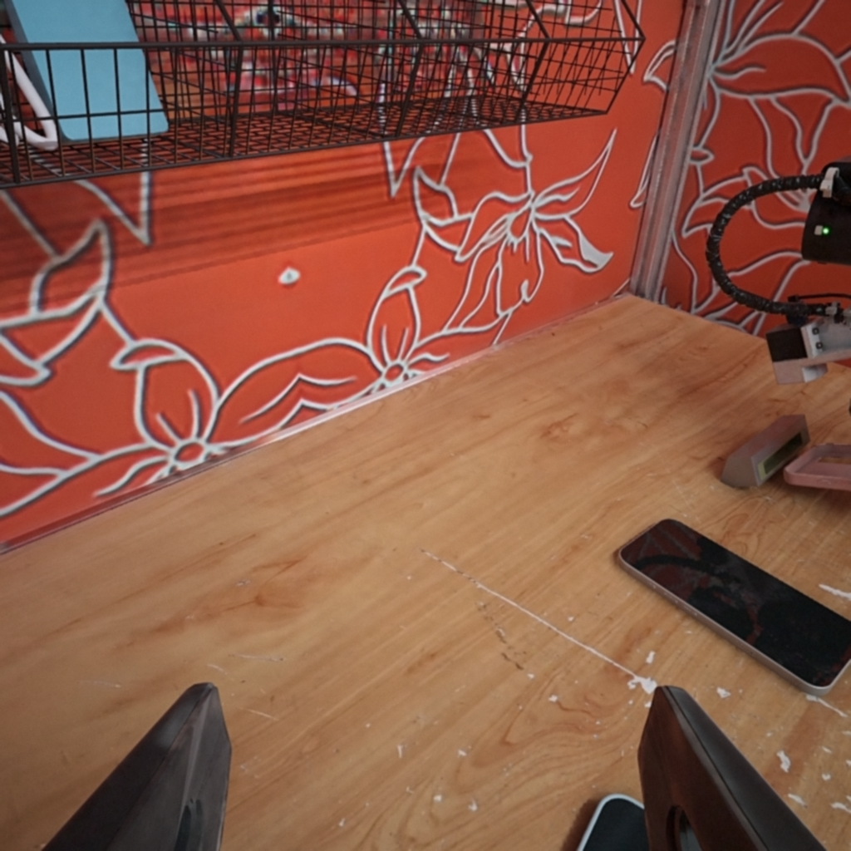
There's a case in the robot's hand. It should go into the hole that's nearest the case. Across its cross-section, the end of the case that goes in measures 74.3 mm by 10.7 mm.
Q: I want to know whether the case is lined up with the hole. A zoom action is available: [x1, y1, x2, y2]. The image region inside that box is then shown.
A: [711, 390, 851, 530]
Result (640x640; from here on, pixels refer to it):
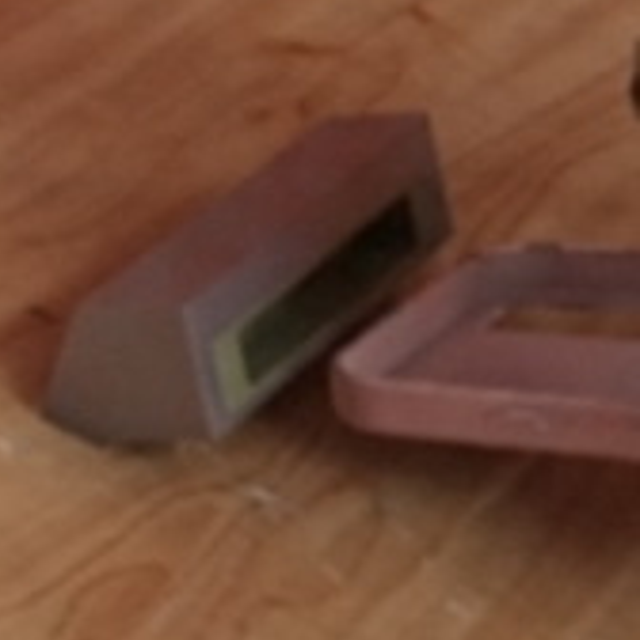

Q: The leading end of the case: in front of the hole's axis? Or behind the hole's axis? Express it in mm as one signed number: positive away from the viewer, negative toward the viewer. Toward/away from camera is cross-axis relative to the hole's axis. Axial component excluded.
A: +5

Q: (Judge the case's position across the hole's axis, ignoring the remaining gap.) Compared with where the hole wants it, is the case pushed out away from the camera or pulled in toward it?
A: Pushed out

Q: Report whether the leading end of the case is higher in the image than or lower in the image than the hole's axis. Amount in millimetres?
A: Lower, 8 mm

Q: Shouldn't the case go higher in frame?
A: Yes

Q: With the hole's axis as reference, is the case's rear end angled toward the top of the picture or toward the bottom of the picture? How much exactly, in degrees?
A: Down, 5°

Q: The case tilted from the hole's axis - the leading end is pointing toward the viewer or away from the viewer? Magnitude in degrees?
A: 0°

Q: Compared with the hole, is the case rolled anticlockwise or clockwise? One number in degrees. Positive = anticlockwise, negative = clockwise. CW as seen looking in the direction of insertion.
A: -1
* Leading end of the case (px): (398, 330)
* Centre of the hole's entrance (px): (331, 286)
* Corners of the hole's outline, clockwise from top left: (235, 331), (407, 190), (419, 244), (249, 390)
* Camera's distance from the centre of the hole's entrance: 65.0 cm
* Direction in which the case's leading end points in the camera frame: [-0.61, -0.04, 0.79]
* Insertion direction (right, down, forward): [-0.60, 0.05, 0.80]
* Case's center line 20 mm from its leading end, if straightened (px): (514, 328)
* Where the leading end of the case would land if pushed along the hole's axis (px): (346, 330)
